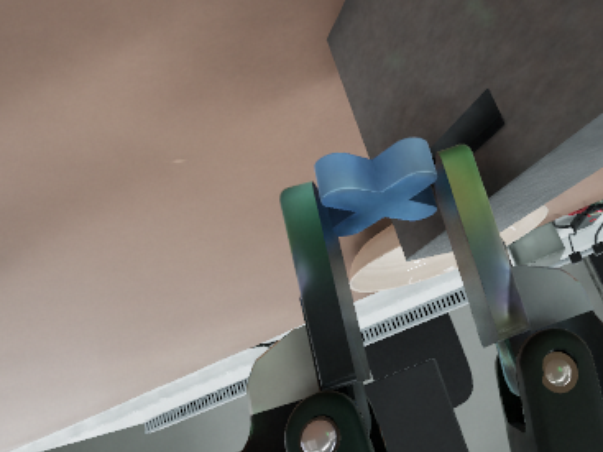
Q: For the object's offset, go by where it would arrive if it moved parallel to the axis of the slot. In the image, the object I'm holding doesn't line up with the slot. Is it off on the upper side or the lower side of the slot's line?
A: lower

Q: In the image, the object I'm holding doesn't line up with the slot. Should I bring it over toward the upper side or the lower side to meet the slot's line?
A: upper

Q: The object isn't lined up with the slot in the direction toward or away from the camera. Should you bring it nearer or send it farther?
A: Nearer

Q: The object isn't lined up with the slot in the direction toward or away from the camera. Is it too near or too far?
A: Too far

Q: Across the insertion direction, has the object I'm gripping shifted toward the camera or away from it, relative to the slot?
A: It has shifted away from the camera.

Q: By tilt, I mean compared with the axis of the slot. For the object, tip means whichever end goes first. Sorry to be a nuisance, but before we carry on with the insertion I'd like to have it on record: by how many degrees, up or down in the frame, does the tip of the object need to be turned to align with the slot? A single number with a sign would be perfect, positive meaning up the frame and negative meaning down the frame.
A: +12°

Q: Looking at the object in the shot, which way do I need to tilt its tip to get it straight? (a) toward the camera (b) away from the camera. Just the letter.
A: a

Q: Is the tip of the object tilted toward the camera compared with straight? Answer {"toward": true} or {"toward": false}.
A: {"toward": false}
